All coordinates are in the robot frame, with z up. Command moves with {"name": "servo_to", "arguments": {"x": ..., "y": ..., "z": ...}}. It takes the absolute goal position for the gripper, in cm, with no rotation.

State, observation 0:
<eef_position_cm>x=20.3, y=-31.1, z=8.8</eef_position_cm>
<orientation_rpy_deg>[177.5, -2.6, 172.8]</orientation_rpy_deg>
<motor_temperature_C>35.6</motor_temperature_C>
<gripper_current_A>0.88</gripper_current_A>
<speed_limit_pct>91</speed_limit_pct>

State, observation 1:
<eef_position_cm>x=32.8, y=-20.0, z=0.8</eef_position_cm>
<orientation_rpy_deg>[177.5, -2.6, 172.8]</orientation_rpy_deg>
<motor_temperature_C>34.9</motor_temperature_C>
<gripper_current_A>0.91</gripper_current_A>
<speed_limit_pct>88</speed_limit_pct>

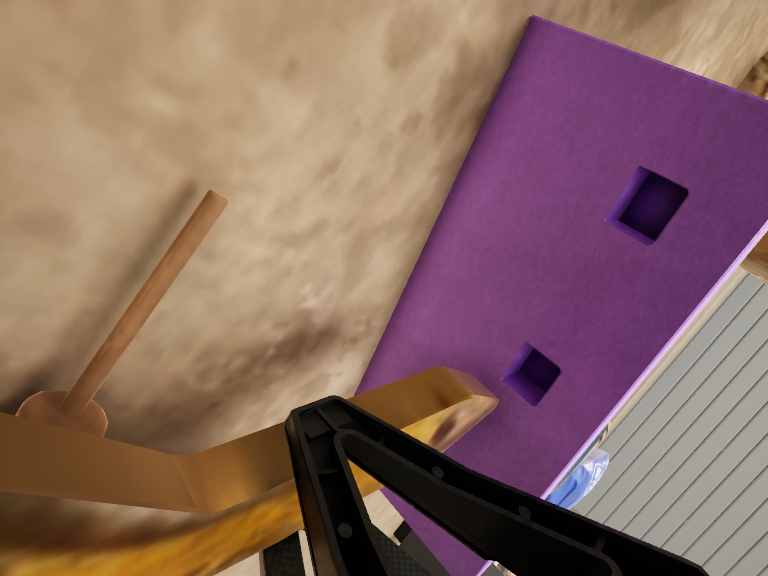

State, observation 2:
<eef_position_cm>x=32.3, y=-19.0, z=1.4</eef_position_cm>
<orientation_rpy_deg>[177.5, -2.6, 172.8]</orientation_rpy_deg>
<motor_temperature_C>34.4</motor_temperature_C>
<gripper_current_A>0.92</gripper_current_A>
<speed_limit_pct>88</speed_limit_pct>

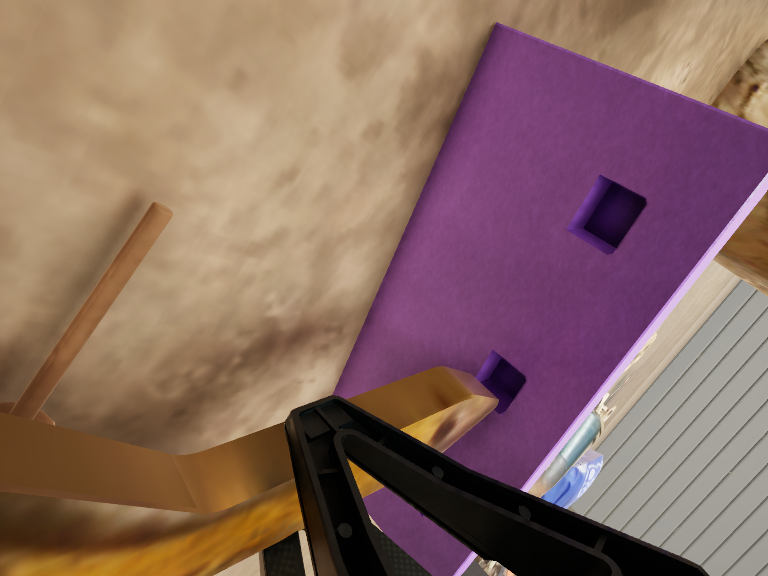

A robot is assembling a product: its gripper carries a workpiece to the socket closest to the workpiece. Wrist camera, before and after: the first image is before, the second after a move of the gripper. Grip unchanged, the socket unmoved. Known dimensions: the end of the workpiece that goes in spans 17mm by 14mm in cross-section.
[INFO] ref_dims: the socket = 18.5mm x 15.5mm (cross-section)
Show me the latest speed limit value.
88%
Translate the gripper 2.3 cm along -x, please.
{"name": "servo_to", "arguments": {"x": 30.0, "y": -19.0, "z": 1.4}}
